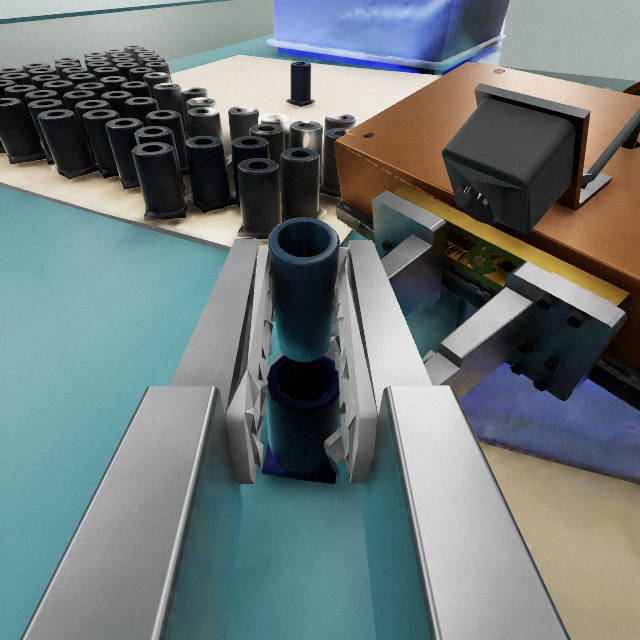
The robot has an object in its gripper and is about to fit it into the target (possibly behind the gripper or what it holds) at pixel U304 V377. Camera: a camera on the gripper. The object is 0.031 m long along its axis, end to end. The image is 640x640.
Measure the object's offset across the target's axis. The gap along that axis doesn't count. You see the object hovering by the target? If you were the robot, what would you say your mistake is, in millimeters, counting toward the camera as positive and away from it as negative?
-4.1 mm
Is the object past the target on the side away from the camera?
Yes
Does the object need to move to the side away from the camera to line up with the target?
No
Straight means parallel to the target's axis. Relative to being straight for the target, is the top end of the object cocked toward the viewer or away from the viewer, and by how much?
Toward the viewer, 11°
